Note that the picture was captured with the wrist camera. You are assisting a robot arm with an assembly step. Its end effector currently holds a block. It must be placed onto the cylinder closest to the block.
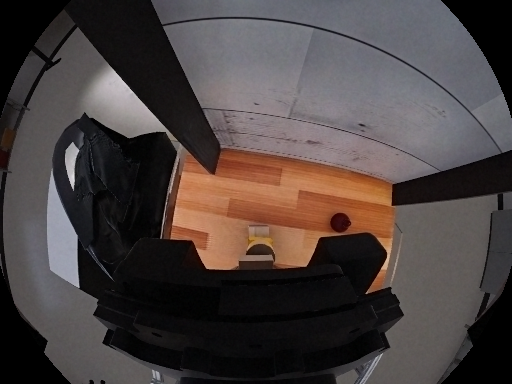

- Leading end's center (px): (255, 269)
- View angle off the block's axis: 24°
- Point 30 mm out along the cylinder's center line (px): (261, 266)
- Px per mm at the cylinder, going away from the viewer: 1.0
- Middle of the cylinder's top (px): (260, 258)
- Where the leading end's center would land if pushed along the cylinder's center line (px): (256, 265)

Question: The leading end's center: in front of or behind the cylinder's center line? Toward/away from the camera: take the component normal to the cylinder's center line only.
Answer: Behind

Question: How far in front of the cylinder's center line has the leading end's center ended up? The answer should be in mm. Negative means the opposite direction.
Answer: -7.4

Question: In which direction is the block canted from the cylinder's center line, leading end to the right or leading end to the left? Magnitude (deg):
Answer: Unclear from this view: probably between 11° left and 22° right. A closer look or another angle would help.

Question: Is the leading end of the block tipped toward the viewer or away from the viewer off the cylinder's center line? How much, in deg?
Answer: Unclear from this view: somewhere between 24° toward and 9° away. A closer look or another angle would help.
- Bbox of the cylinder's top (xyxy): [245, 243, 275, 272]
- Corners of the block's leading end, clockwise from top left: (239, 255), (271, 254), (271, 282), (240, 282)
